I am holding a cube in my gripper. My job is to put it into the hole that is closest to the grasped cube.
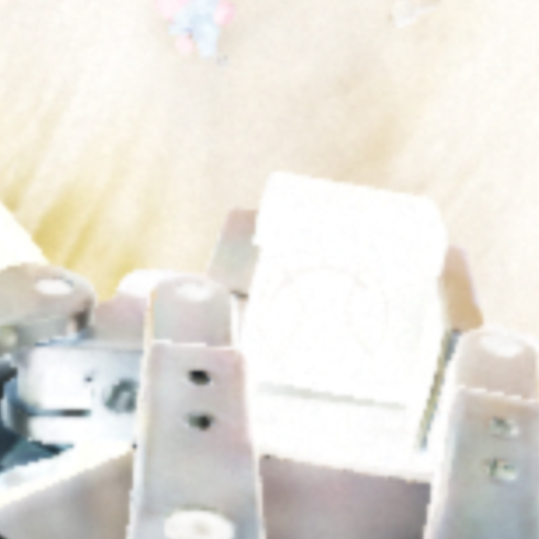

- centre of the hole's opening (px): (334,374)
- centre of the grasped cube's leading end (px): (323,362)
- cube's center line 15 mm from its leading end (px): (338,282)
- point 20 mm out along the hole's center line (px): (345,271)
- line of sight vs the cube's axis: 70 degrees
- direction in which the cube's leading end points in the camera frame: [-0.16, 0.98, 0.12]
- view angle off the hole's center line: 73 degrees
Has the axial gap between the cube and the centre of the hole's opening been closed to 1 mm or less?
no
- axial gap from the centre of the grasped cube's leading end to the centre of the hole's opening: 5.6 mm
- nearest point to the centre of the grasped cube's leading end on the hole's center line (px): (337,346)
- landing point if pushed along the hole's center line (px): (319,392)
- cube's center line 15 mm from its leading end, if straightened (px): (331,280)
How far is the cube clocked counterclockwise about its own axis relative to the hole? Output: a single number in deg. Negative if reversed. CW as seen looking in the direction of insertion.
5
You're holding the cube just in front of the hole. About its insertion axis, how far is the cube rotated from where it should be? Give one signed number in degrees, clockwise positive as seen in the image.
-5°
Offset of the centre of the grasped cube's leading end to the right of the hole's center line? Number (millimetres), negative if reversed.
-2.2
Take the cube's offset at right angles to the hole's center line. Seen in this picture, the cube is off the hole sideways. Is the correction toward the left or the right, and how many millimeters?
Toward the right, 2.2 mm
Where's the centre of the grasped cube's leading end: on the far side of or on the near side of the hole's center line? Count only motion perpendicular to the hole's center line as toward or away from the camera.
near side
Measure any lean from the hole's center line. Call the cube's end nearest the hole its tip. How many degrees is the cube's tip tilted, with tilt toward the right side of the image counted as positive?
-5°
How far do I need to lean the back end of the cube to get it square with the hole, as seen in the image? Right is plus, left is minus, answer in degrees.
-5°
